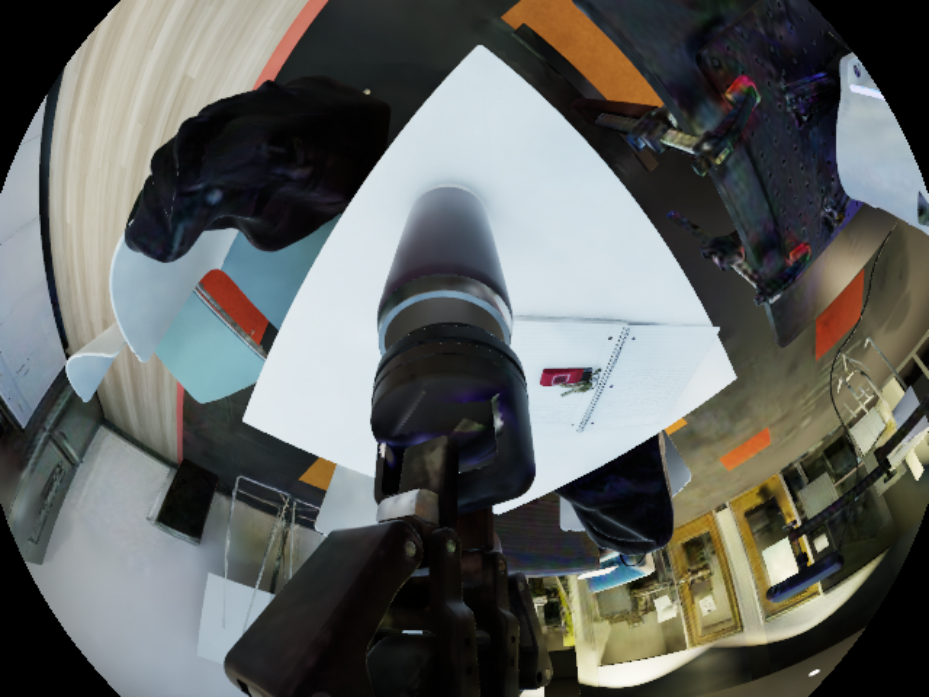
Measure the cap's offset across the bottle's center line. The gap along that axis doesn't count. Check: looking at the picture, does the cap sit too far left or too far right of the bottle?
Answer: Too far right
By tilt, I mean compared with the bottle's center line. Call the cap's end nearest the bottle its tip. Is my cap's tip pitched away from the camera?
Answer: Yes.
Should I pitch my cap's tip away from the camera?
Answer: No.
